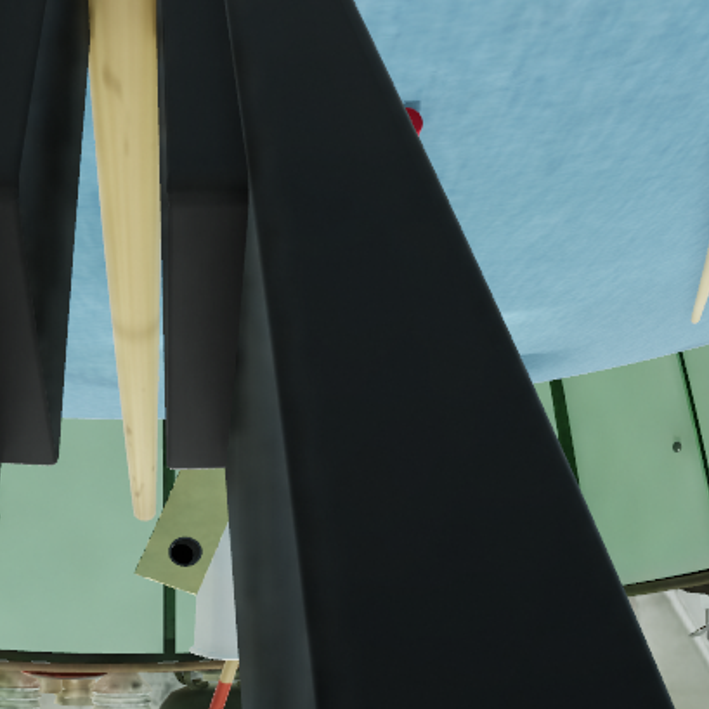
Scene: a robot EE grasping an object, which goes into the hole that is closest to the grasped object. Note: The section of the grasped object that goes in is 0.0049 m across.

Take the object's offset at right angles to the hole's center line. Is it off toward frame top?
Yes
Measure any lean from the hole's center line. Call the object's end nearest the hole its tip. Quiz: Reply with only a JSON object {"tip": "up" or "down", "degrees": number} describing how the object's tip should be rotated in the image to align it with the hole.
{"tip": "up", "degrees": 15.6}
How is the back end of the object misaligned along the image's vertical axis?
Tilted up
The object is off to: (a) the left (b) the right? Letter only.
a
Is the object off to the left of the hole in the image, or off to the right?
It's off to the left.
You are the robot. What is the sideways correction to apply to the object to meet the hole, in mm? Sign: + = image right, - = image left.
+8.0 mm
